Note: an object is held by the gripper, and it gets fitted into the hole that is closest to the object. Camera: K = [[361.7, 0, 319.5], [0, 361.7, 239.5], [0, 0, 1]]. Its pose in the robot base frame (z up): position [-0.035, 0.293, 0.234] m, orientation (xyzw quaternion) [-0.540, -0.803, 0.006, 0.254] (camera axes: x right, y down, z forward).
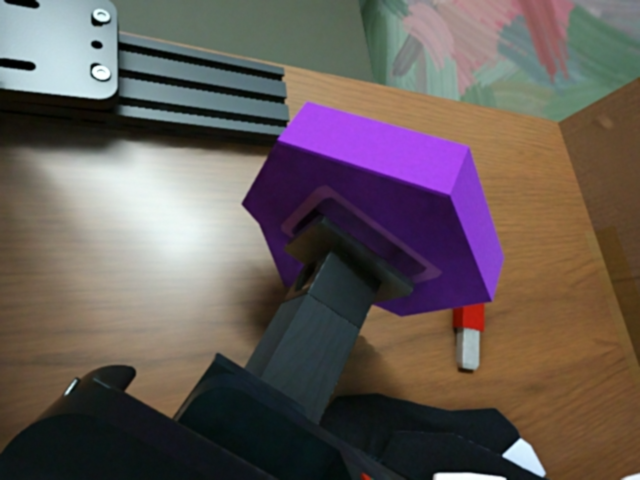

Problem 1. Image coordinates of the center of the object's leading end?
(347, 260)
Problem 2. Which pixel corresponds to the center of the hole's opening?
(352, 248)
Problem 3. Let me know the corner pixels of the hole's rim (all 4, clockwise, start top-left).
(289, 231), (328, 194), (430, 270), (371, 288)
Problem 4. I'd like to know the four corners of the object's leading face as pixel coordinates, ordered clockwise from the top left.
(286, 241), (323, 211), (419, 282), (364, 297)
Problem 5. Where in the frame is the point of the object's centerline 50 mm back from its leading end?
(294, 362)
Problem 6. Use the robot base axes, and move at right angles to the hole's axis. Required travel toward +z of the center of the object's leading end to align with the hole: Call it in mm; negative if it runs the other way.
5
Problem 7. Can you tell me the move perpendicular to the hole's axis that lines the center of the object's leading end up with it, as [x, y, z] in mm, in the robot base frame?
[-0.3, -1.6, 4.7]
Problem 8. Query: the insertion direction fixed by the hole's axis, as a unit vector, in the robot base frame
[-0.98, 0.19, 0.00]
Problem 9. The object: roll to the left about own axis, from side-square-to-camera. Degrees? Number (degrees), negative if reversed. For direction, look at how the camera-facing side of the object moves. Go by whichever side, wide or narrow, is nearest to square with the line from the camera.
-18
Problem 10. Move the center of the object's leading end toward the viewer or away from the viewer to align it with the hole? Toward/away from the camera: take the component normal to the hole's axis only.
toward
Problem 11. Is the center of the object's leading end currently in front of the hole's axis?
no
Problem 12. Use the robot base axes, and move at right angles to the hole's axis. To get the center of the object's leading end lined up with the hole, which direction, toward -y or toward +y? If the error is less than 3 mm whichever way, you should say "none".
none
